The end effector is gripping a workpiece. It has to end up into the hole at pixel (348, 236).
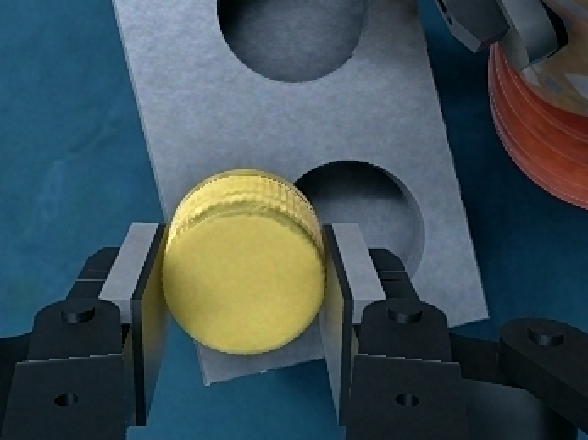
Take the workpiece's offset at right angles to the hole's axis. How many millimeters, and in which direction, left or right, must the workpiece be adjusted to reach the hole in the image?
22.2 mm, right
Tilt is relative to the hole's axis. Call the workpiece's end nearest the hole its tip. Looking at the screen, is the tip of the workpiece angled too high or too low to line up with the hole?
Too high
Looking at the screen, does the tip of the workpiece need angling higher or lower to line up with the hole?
Lower
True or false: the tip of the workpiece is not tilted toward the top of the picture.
False
